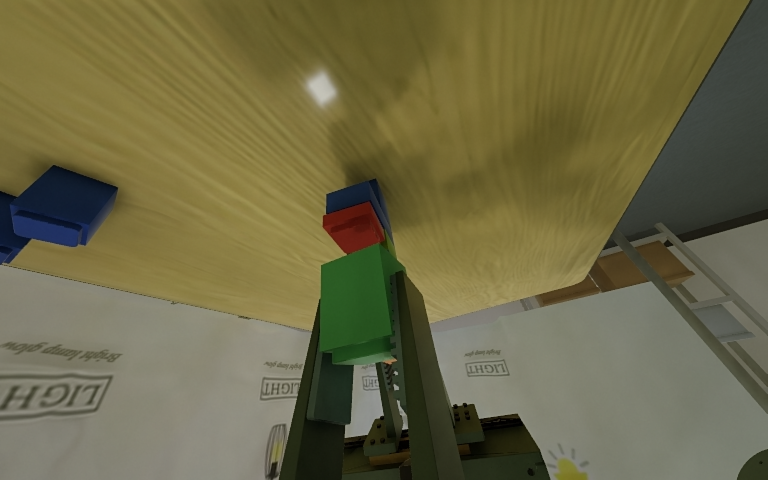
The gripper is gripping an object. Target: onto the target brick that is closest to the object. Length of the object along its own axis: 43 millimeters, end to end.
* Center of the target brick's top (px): (356, 240)
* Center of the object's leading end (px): (365, 266)
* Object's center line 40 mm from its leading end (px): (374, 350)
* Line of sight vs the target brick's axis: 54°
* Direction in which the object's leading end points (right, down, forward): [-0.13, -0.83, 0.54]
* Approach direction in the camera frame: [-0.13, -0.81, 0.57]
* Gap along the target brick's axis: 29.9 mm
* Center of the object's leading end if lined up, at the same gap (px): (359, 281)
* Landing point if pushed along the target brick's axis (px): (361, 222)
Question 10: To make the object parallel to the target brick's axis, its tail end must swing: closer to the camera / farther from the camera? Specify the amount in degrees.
Closer, 2°
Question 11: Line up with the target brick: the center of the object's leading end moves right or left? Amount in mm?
Left, 4.2 mm
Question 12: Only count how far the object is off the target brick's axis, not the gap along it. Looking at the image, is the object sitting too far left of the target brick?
No
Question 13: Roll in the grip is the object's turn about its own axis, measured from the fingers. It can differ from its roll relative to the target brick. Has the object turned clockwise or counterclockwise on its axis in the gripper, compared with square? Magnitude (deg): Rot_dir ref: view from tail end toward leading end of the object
0°
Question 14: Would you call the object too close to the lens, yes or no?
Yes
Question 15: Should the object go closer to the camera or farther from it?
Farther
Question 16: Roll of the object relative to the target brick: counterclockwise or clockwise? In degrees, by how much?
Counterclockwise, 11°
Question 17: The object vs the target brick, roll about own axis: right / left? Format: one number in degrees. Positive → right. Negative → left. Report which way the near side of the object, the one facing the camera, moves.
-11
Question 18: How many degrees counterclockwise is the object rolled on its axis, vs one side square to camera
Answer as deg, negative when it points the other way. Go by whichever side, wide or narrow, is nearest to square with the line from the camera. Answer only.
+28
